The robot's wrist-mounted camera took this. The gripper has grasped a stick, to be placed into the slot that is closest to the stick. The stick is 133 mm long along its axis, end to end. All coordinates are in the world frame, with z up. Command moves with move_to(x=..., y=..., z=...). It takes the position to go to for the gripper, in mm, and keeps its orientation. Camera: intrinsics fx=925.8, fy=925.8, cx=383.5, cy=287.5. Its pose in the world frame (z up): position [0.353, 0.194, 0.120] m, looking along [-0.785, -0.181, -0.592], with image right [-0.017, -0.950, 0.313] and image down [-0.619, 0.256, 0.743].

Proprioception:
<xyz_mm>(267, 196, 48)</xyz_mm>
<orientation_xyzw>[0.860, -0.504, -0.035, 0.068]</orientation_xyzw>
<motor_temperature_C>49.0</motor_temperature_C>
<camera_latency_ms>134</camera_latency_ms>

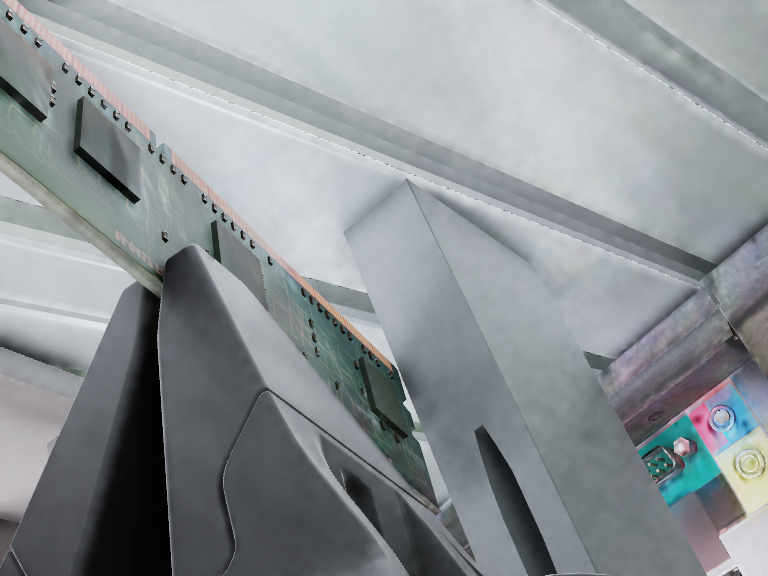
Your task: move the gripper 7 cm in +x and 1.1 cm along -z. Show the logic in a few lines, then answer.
Now at (267, 196, 48)
Move by (70, 0, -11)
x: 267 + 70 = 337
y: 196 + 0 = 196
z: 48 - 11 = 37
Answer: move_to(x=337, y=196, z=37)
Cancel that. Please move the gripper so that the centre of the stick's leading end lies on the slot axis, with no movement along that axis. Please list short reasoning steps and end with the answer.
Now at (267, 196, 48)
Move by (6, -7, 19)
x: 267 + 6 = 273
y: 196 - 7 = 189
z: 48 + 19 = 67
Answer: move_to(x=273, y=189, z=67)
